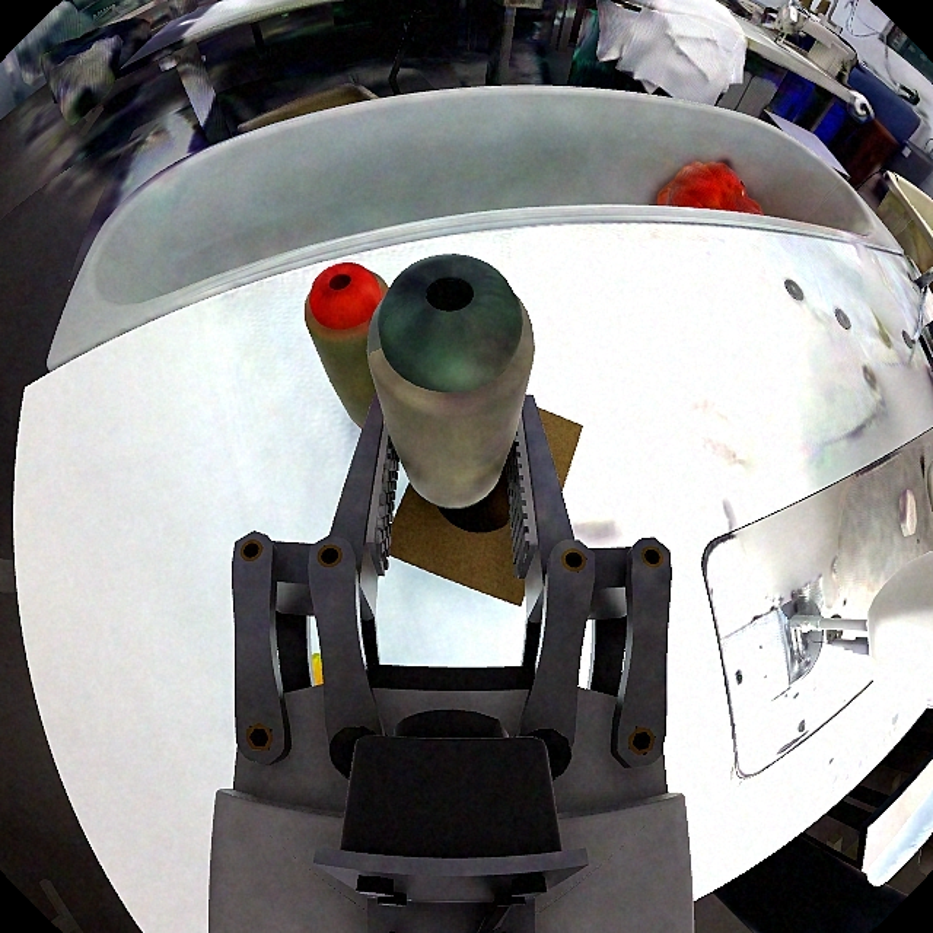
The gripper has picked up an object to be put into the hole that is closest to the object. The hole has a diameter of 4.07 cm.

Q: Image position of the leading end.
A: x=453, y=464
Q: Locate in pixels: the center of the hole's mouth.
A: x=480, y=485
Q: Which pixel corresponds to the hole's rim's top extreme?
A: x=479, y=439
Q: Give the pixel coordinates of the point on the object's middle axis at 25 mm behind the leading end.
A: x=453, y=447
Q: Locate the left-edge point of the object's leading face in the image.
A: x=409, y=464
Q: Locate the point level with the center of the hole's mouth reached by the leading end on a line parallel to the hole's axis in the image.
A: x=453, y=468
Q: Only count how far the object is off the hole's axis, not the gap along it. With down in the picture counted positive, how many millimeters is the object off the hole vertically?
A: -7.4 mm
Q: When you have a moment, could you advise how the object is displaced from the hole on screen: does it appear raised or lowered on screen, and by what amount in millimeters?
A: Raised, 7.4 mm
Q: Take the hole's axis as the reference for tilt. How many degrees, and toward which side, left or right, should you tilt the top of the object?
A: 1.5 degrees, right
